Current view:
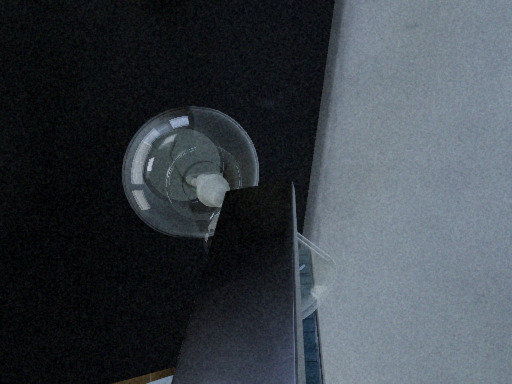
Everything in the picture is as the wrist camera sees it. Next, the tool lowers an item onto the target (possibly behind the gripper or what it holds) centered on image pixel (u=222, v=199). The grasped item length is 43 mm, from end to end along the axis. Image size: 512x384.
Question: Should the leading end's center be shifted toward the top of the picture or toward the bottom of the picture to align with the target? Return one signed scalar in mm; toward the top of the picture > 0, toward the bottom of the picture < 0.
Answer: 4.6

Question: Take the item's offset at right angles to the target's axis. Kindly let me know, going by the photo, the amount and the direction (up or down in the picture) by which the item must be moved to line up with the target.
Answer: Up, 4.6 mm

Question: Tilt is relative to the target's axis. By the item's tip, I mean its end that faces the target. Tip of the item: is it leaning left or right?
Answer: Left.

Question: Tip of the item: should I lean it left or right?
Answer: Right.

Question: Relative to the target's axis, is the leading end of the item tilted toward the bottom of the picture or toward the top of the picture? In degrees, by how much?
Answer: 11° up

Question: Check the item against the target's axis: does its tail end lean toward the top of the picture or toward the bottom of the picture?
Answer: down
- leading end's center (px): (241, 227)
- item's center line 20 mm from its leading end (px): (271, 254)
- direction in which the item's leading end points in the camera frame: [-0.57, -0.40, 0.71]
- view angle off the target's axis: 23°
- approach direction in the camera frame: [-0.41, -0.24, 0.88]
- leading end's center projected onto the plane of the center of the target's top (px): (221, 207)
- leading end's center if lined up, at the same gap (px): (242, 216)
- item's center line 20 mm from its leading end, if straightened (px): (261, 247)
